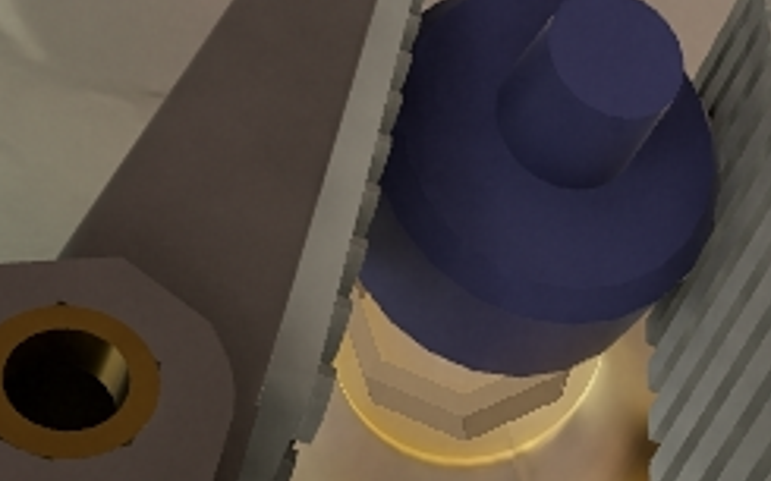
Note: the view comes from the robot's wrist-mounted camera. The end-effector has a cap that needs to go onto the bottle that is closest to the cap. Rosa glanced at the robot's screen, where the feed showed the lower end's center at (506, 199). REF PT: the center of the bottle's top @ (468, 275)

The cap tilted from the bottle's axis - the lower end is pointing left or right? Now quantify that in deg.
left, 18°
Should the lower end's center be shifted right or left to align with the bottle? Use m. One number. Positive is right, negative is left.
-0.0028
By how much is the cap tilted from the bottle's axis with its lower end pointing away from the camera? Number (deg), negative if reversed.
-2
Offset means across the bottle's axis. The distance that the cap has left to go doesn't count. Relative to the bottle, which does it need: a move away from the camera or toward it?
toward
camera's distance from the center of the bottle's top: 11.1 cm
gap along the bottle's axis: 0.0064 m
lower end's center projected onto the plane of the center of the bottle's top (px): (505, 232)
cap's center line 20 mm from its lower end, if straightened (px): (509, 71)
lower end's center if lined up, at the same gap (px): (467, 244)
